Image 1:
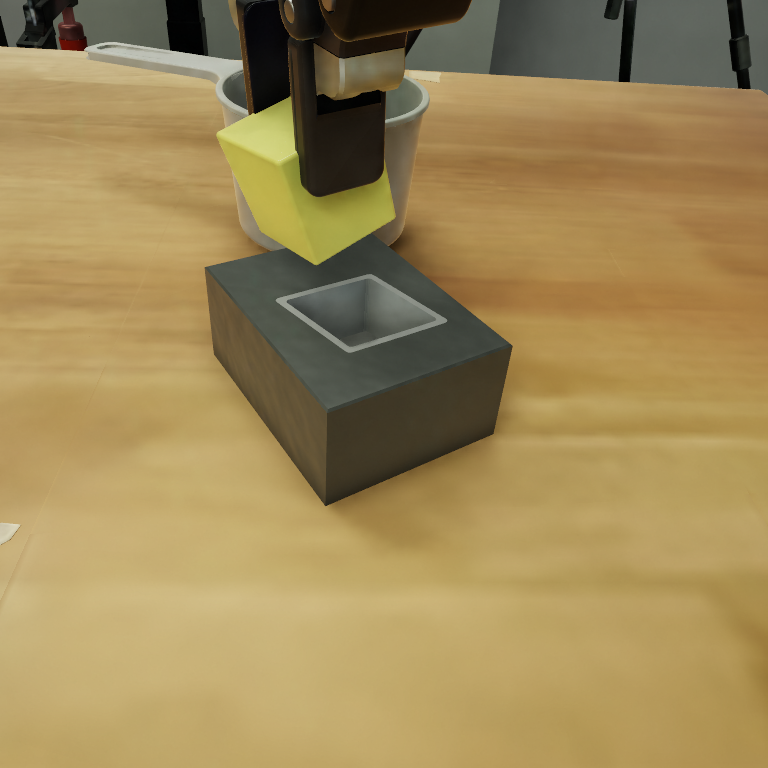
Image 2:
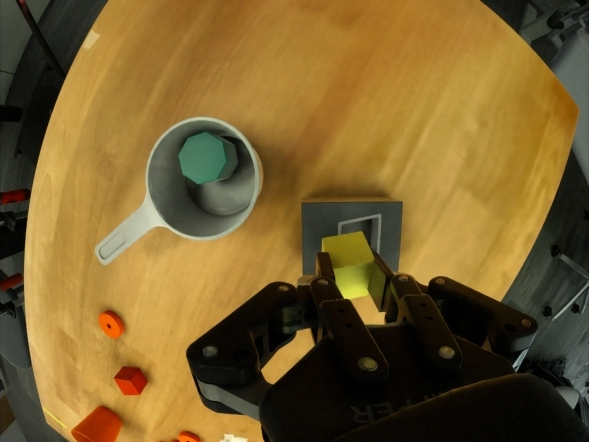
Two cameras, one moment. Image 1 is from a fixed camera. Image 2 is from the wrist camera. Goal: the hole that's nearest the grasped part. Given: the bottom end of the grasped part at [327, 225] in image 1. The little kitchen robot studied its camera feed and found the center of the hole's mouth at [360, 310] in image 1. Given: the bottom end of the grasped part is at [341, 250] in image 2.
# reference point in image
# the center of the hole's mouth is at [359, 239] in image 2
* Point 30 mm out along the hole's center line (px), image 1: [365, 216]
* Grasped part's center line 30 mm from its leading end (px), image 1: [296, 134]
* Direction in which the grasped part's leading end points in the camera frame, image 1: [0.21, 0.62, 0.76]
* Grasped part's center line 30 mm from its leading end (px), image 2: [347, 279]
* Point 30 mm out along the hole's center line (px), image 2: [368, 251]
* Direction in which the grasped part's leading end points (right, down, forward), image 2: [0.00, -0.51, 0.86]
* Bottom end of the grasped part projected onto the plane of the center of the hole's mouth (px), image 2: [337, 242]
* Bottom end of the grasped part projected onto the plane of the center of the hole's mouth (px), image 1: [326, 284]
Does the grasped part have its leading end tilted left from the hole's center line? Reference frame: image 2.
Yes
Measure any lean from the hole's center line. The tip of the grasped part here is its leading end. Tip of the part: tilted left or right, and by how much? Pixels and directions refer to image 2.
Left by 1.6°
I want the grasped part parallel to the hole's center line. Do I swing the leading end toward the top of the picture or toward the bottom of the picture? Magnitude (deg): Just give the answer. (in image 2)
Down, 19.6°
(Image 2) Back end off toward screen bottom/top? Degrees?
Toward screen bottom, 19.6°
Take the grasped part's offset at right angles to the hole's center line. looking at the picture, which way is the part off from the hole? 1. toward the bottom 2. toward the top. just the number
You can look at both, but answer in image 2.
1
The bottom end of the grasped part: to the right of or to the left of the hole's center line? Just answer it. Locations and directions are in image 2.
Left
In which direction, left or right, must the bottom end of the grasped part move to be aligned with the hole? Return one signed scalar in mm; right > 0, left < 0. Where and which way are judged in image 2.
17.2
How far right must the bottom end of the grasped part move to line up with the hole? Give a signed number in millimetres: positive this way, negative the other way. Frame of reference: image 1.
10.7
